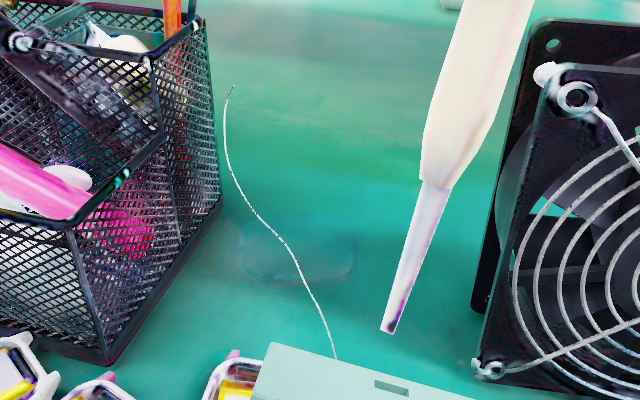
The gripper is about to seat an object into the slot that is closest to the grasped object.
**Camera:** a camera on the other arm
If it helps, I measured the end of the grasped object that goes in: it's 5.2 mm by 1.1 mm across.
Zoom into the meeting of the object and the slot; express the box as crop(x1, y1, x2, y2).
crop(280, 100, 580, 400)
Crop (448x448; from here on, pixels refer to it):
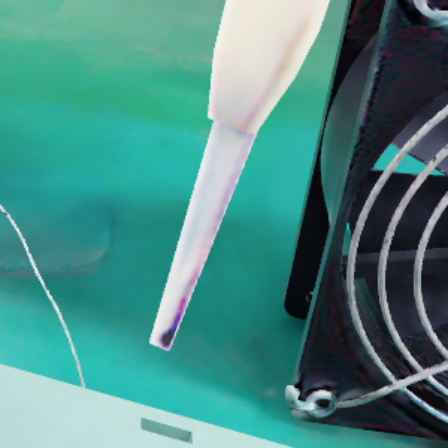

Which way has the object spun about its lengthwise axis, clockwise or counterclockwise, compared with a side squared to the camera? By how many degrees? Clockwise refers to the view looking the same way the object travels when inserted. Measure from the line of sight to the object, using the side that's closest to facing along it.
Clockwise, 7 degrees

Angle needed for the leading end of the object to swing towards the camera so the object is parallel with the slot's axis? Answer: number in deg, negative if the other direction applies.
+1

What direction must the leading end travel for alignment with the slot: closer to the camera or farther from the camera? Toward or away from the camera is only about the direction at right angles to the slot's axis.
Farther

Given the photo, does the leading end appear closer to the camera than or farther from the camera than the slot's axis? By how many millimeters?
Closer, 3.7 mm

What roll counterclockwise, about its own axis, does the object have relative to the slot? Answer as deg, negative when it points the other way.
-16

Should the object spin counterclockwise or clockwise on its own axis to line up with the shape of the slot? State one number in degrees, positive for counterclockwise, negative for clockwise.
+16

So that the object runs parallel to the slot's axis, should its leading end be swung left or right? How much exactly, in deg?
Right, 1 degree

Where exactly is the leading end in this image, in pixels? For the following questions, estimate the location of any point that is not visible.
[159, 346]

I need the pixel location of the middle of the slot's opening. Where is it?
[166, 430]

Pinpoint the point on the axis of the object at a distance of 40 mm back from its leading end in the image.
[259, 50]

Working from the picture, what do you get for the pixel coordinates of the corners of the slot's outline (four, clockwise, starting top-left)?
[140, 417], [191, 431], [193, 444], [140, 429]

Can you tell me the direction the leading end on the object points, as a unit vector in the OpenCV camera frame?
[-0.27, 0.93, 0.26]

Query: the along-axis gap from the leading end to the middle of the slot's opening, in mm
12.9 mm

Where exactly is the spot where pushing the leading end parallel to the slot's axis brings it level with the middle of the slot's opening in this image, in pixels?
[132, 432]

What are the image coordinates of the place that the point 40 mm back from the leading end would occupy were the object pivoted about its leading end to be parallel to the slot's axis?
[254, 48]

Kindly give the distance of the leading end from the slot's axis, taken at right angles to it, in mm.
5.7 mm
